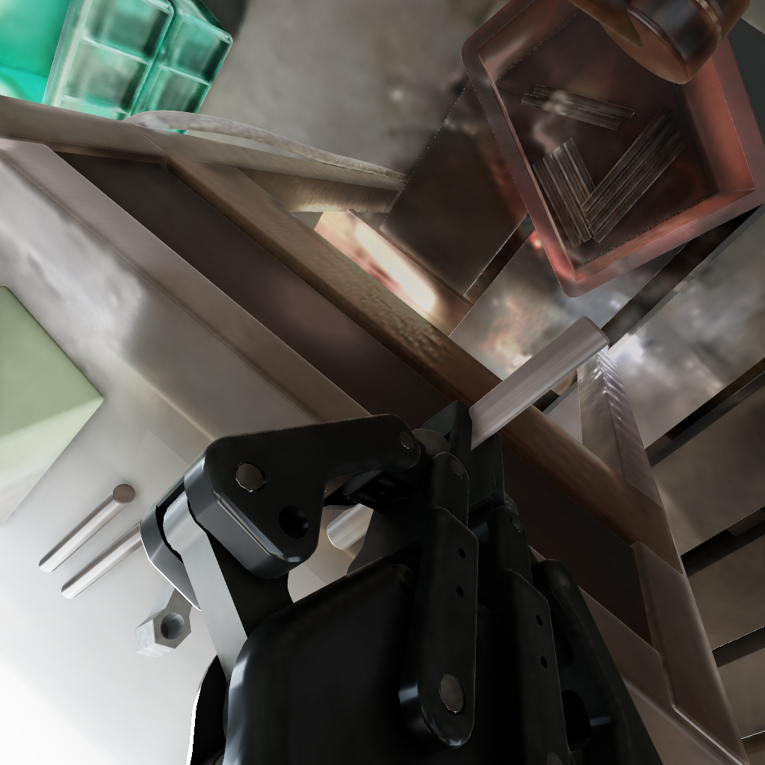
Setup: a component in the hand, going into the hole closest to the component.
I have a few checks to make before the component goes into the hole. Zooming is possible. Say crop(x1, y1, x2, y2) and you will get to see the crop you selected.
crop(160, 440, 450, 730)
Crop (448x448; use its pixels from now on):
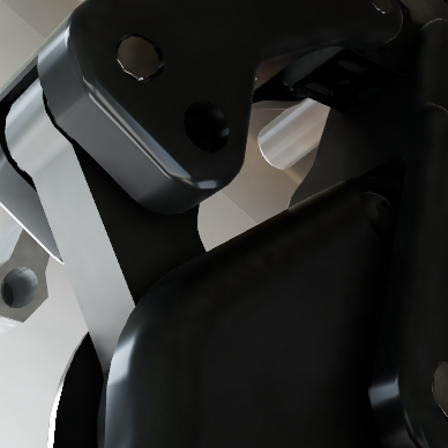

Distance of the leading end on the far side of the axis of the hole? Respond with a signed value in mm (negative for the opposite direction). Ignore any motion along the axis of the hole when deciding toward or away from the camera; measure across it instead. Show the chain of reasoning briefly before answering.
Leading end at (274, 149), hole at (19, 287)
Gap along the axis ≈ 126.2 mm
Pushed straight in, it lands at (39, 273)
Its miss has a component of 23.9 px farther from the camera
Scale that way ≈ 3.01 px/mm
Offset = 23.9 / 3.01 = 7.9 mm
Final answer: 7.9

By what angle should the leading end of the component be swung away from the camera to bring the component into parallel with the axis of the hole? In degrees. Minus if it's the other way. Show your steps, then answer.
If it were straight, the component would be seen about 46° from end-on
It's seen about 55° from end-on
Its back end leans 55 - 46 = 9° farther from the camera, so its leading end points closer to the camera
Final answer: 9

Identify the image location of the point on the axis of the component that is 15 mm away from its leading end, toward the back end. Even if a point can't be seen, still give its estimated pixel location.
(312, 118)

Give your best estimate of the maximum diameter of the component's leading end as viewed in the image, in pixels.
47 px

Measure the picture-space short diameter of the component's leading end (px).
27 px

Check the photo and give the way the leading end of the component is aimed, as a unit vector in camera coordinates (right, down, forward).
[-0.70, 0.64, 0.32]

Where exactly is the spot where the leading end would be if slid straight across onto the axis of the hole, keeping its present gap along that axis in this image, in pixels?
(255, 163)
